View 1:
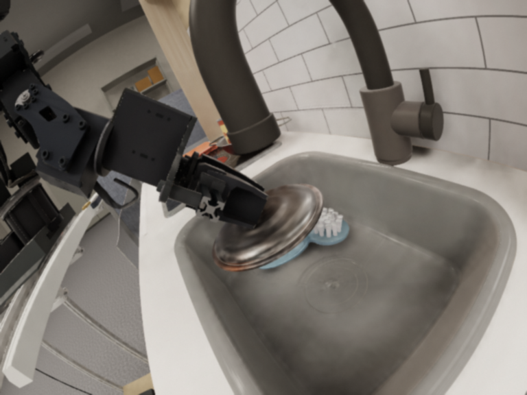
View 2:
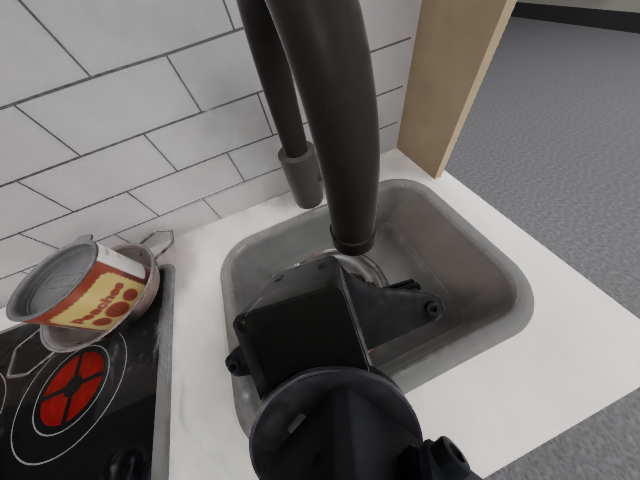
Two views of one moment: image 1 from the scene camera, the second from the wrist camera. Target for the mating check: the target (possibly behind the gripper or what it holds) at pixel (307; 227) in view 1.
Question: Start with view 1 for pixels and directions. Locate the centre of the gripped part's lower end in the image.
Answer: (264, 222)

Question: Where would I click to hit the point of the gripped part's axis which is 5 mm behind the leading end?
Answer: (261, 217)

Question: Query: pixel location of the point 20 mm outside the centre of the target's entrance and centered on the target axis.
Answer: (298, 204)

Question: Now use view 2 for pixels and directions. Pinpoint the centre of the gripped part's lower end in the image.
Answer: (334, 299)

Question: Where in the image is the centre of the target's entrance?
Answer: (352, 271)

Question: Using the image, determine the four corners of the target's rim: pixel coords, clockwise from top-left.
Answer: (226, 251), (404, 175), (539, 299), (256, 447)

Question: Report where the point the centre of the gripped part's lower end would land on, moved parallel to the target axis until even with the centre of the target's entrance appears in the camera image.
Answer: (335, 301)

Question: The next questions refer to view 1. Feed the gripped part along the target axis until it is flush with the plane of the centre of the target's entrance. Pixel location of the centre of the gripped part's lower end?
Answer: (267, 229)

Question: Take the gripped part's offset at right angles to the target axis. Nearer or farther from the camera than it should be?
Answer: farther

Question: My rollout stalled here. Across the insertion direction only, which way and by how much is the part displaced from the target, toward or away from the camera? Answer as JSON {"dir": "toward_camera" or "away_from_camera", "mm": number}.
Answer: {"dir": "away_from_camera", "mm": 18.1}

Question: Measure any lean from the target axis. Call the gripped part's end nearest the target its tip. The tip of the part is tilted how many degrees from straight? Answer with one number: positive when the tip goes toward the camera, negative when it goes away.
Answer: +5°
